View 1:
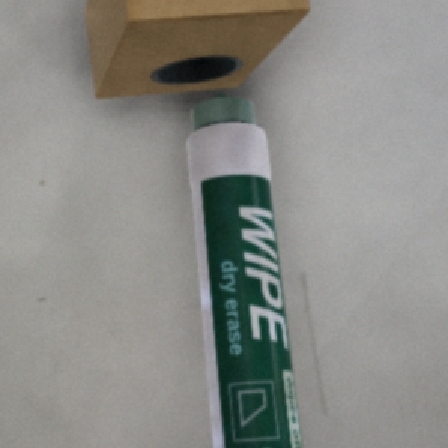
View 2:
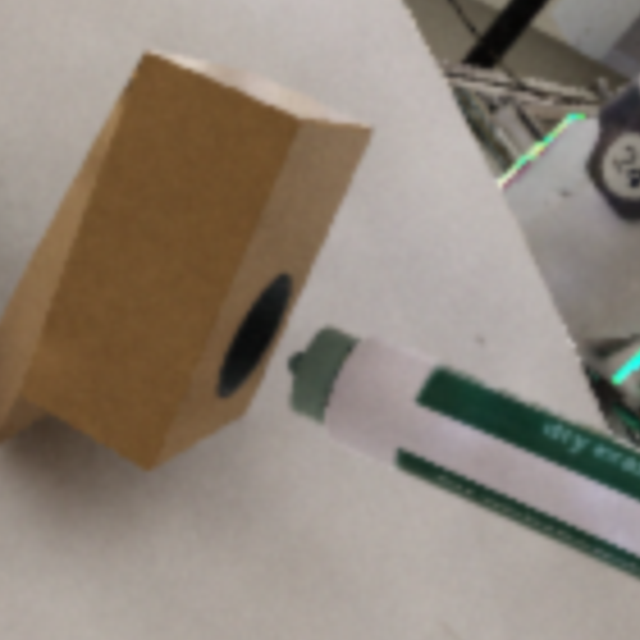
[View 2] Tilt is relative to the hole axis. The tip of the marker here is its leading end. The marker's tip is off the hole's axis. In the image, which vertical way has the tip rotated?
Down
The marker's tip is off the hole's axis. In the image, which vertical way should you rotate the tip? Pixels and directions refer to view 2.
Up
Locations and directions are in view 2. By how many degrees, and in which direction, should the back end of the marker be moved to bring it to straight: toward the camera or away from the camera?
8°, away from the camera
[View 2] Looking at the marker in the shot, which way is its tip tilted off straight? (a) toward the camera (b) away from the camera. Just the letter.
b
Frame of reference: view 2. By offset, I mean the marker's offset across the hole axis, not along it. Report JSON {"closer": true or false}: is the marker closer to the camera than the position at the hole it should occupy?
{"closer": false}
